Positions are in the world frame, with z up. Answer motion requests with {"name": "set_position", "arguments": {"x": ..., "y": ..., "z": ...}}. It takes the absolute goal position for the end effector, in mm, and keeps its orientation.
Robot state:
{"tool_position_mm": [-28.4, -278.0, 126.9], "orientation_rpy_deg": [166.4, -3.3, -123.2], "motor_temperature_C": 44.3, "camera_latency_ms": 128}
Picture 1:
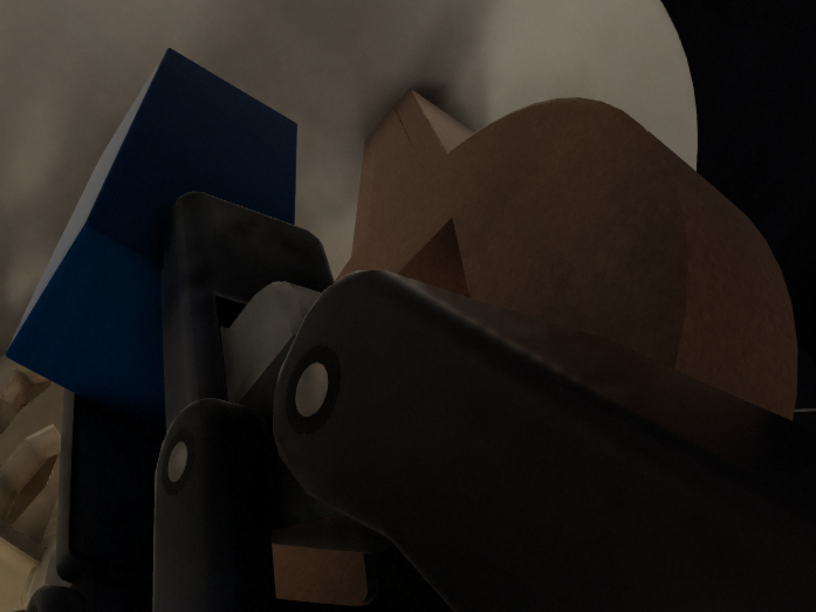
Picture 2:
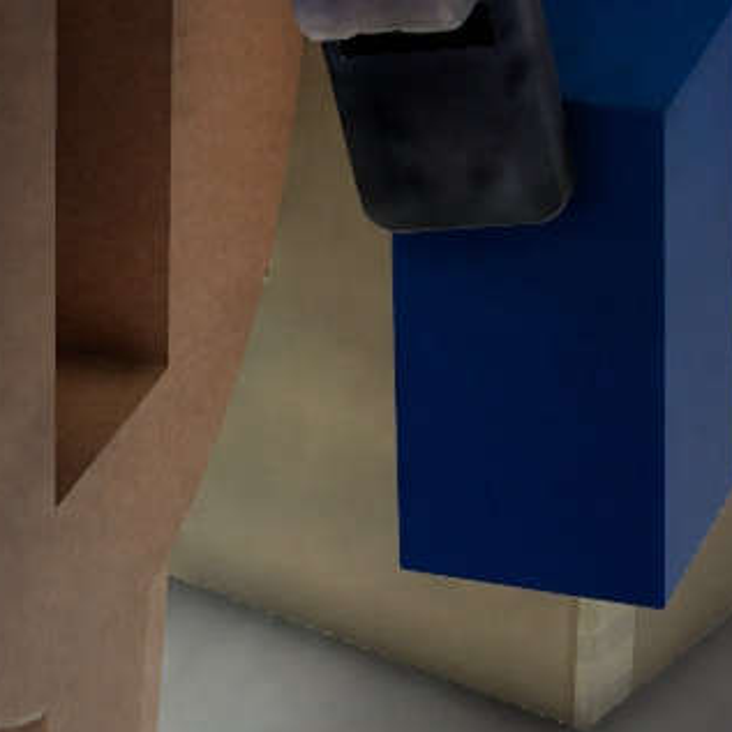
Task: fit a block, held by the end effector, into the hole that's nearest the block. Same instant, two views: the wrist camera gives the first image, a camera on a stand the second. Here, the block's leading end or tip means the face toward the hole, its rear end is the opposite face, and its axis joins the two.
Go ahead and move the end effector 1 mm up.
{"name": "set_position", "arguments": {"x": -28.4, "y": -278.0, "z": 127.9}}
